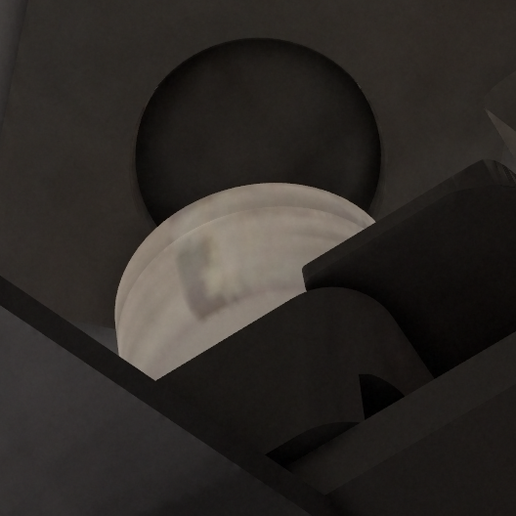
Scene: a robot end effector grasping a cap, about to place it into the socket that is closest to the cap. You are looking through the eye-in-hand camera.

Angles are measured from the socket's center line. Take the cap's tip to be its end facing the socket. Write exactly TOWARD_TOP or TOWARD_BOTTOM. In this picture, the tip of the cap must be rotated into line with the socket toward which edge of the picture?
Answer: TOWARD_BOTTOM
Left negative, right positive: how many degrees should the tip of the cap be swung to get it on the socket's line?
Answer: 8.1°
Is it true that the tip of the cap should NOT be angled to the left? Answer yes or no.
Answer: yes
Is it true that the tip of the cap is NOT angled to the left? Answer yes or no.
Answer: no
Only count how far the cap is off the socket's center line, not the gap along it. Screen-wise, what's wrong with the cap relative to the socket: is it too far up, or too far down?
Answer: It's too far down on the screen.
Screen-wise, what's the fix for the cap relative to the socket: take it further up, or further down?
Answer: Take it further up on the screen.
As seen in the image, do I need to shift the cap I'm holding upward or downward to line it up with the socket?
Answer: upward
